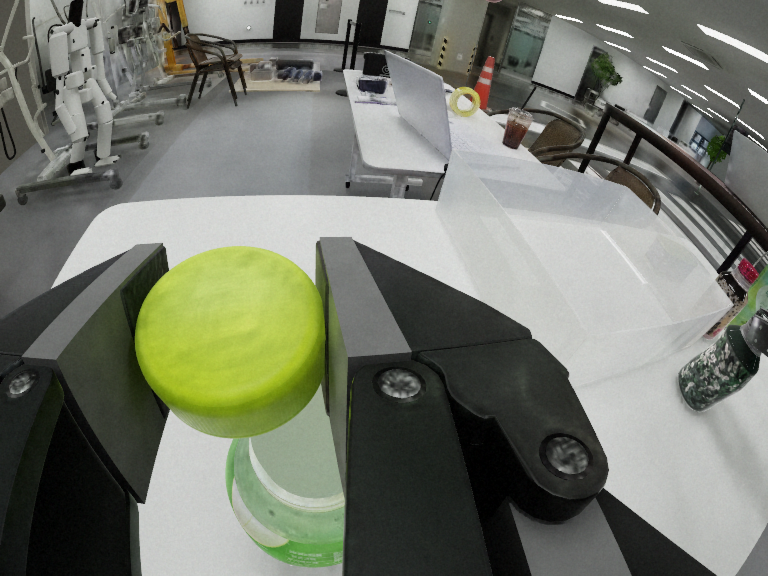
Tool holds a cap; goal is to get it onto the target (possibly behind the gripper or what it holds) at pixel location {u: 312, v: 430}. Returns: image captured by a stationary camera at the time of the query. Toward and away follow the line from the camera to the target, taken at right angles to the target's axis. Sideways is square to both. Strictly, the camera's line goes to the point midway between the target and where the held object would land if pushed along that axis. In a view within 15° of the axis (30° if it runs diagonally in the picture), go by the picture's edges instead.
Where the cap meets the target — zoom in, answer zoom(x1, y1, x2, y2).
zoom(60, 176, 460, 576)
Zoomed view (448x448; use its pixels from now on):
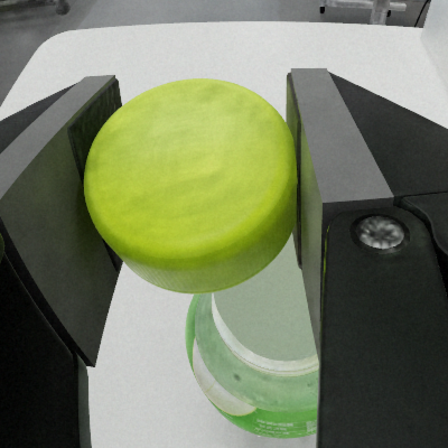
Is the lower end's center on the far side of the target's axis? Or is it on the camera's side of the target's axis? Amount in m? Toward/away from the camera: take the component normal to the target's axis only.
Far side, 0.0106 m
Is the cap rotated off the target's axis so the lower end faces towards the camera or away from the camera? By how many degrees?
Away, 2 degrees
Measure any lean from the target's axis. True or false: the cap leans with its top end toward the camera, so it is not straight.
True
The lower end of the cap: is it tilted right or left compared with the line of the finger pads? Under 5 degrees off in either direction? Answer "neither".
neither
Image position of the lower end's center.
[199, 196]
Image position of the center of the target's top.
[283, 284]
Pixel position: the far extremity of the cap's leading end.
[189, 122]
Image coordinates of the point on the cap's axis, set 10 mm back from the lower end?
[184, 158]
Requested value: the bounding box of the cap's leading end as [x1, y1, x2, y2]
[108, 121, 298, 295]
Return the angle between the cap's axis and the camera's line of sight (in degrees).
33 degrees
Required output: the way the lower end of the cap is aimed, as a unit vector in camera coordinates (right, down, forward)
[-0.16, 0.66, 0.74]
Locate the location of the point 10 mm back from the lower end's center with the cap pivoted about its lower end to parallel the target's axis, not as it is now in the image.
[185, 155]
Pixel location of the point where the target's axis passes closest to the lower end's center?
[280, 243]
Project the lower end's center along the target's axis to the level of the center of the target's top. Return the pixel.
[217, 246]
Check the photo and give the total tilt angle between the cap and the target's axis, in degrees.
2 degrees
